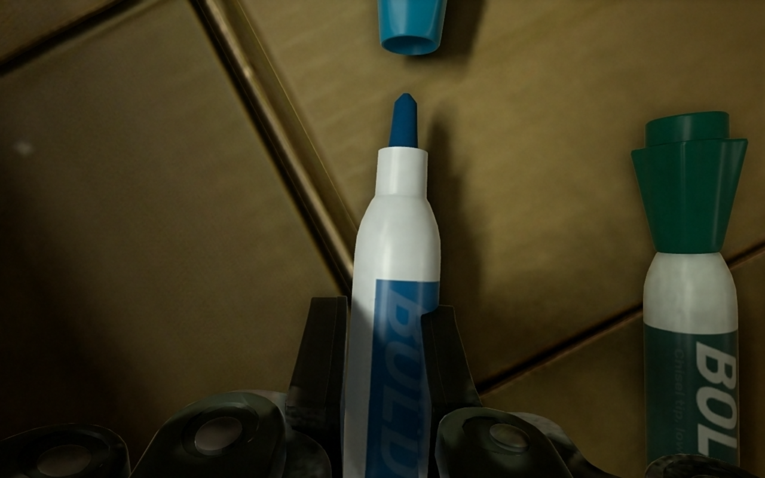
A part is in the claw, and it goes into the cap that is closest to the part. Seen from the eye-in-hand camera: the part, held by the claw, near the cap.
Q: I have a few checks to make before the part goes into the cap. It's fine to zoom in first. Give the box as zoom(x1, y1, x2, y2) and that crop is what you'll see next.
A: zoom(210, 0, 520, 310)
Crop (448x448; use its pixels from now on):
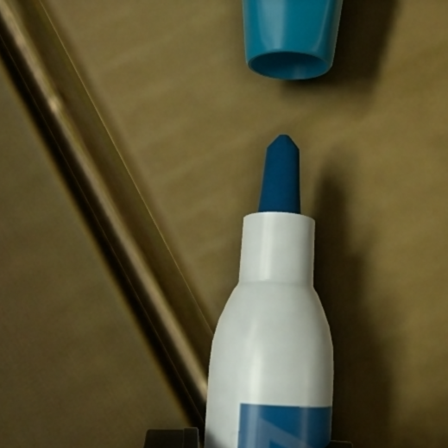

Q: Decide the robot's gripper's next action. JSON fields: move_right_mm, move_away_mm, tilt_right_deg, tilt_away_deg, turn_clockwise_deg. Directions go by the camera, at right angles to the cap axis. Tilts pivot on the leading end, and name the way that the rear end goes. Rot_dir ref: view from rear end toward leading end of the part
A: {"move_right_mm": 0.3, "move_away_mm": 2.3, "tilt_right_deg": 0, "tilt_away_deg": 6, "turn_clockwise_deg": 0}

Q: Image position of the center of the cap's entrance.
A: [288, 66]

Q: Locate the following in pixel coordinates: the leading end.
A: [283, 136]

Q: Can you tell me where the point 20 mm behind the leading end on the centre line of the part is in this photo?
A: [276, 277]

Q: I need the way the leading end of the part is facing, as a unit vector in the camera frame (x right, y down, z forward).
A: [0.05, -1.00, 0.03]

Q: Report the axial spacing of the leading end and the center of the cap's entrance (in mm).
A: 10

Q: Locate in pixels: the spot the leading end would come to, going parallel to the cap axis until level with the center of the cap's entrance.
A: [287, 60]

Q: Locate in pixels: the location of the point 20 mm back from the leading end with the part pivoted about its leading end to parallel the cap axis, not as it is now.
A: [276, 278]
